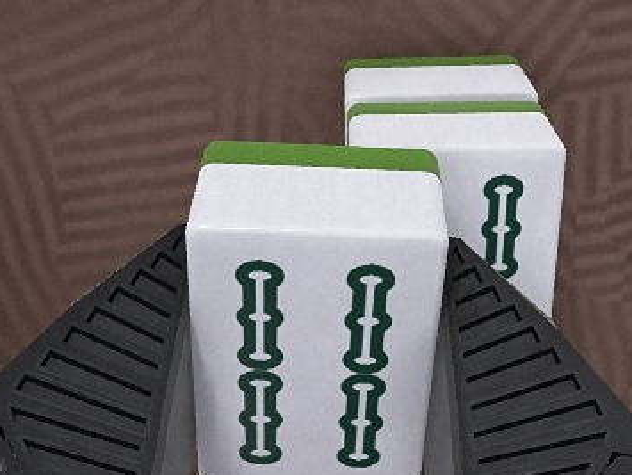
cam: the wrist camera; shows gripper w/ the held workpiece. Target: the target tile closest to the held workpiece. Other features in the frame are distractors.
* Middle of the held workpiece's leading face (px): [317, 274]
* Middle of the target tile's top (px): [454, 281]
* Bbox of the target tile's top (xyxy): [349, 143, 570, 403]
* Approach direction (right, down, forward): [-0.02, -0.46, 0.89]
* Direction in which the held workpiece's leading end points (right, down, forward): [0.00, -0.58, 0.81]
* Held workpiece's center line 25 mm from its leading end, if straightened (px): [316, 351]
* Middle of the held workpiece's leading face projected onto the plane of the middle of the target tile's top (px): [317, 260]
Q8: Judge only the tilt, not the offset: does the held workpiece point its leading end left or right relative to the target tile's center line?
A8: Right
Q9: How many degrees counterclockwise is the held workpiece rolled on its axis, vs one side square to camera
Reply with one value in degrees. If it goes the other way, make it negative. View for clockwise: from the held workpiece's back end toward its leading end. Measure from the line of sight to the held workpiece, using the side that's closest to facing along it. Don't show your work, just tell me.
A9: 1
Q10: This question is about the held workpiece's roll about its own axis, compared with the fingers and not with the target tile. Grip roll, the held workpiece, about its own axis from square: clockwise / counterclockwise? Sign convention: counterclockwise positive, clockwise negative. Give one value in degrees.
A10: 1
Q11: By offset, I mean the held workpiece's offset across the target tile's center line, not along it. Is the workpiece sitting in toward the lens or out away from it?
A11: in
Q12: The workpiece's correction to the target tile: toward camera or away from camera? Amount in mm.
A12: Away from camera, 7 mm.
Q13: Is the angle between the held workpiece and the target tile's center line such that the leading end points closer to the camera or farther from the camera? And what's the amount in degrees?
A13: Closer, 8°
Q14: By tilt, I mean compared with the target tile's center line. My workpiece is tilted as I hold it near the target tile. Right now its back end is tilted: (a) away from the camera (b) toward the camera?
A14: a
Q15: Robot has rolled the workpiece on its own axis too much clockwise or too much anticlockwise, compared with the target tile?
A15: clockwise
